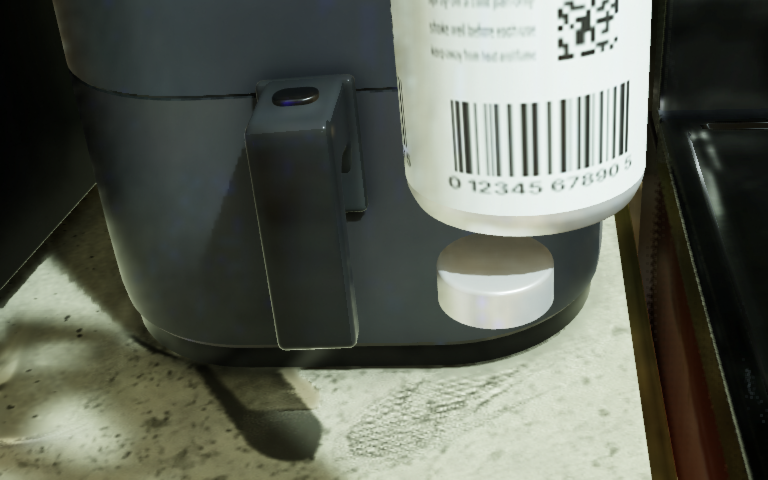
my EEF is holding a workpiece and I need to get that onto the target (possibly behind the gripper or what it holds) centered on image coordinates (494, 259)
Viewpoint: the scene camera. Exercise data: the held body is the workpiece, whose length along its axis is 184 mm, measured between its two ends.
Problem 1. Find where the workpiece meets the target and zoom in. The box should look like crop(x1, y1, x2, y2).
crop(340, 0, 740, 400)
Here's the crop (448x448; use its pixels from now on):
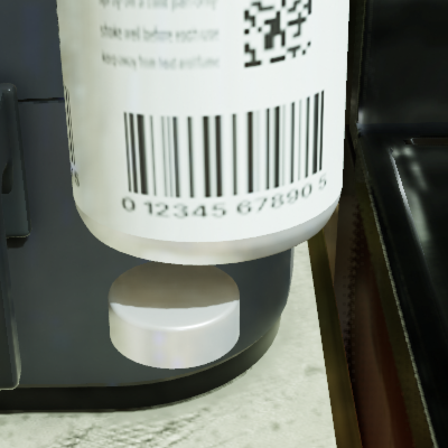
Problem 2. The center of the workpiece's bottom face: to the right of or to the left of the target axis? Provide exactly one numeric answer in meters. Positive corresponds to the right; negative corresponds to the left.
0.007
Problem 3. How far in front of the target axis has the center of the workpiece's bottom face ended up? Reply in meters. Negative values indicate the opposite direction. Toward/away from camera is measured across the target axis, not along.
-0.013
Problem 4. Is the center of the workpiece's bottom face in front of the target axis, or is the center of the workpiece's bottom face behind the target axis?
behind
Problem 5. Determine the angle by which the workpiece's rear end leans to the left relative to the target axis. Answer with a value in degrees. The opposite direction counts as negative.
1
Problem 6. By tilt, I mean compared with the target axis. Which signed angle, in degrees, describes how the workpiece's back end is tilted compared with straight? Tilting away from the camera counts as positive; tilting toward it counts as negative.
+3°
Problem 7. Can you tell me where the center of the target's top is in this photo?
(173, 290)
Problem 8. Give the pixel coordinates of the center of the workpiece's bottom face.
(205, 208)
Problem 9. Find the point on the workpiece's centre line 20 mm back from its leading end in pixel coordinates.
(203, 115)
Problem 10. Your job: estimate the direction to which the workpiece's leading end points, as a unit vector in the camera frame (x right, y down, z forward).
[0.09, 0.88, 0.47]
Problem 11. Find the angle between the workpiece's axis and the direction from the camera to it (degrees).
65
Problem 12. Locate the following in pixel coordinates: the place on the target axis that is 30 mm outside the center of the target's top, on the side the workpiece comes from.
(169, 152)
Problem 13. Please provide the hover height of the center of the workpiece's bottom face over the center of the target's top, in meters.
0.011
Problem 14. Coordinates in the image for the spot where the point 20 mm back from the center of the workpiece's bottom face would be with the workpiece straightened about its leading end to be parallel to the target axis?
(205, 116)
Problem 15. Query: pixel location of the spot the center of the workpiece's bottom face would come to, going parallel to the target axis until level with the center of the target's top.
(206, 256)
